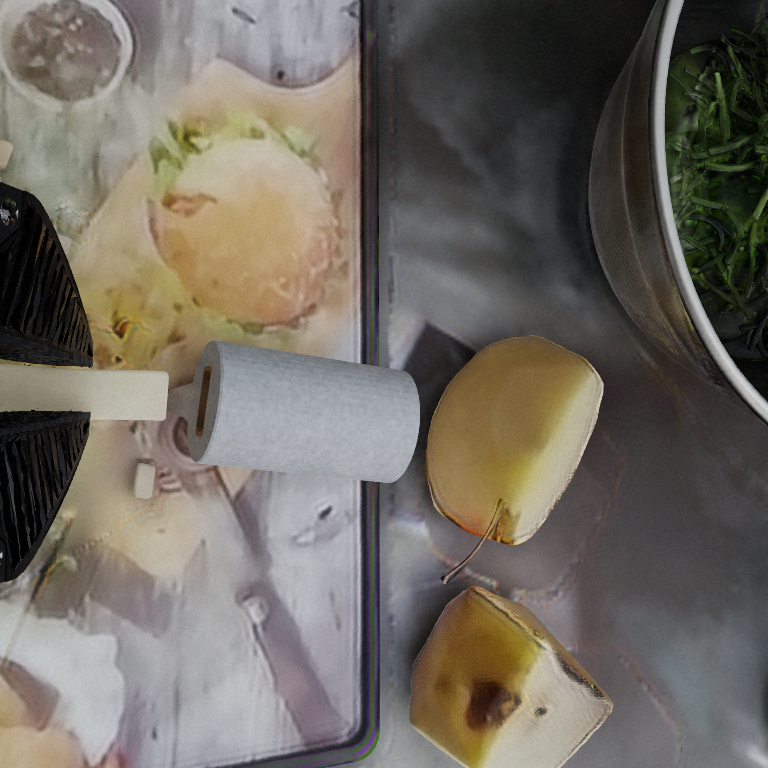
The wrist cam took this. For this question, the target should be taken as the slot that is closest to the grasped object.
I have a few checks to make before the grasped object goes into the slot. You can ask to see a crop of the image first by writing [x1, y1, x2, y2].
[0, 210, 310, 520]
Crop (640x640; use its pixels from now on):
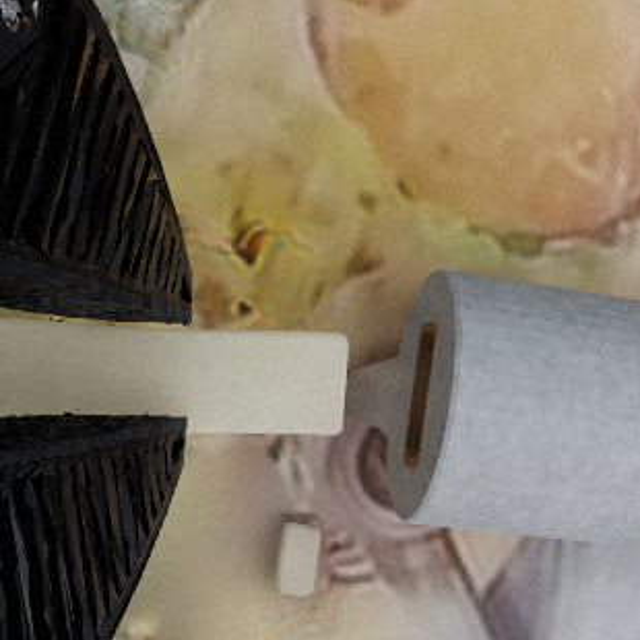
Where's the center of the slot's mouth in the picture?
x=419, y=394
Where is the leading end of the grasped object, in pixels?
x=345, y=384
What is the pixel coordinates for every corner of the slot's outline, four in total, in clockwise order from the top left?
x=421, y=333, x=435, y=331, x=418, y=458, x=404, y=456
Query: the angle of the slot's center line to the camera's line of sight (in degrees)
77°
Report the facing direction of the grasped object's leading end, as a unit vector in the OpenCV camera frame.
[0.92, 0.04, 0.38]
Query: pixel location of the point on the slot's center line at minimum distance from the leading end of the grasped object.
x=342, y=384
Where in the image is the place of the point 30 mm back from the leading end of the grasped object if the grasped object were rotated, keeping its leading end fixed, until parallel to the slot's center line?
x=64, y=346
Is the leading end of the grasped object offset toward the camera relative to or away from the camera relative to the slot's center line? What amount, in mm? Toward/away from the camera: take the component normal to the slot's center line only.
toward, 1.9 mm
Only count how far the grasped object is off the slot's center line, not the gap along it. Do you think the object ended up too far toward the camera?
Yes
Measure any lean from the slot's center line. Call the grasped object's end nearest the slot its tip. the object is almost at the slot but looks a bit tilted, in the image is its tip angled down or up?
its tip is angled up.
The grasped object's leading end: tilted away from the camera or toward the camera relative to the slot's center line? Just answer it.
toward
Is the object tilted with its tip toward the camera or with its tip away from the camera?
It's tilted 2° with its tip toward the camera.
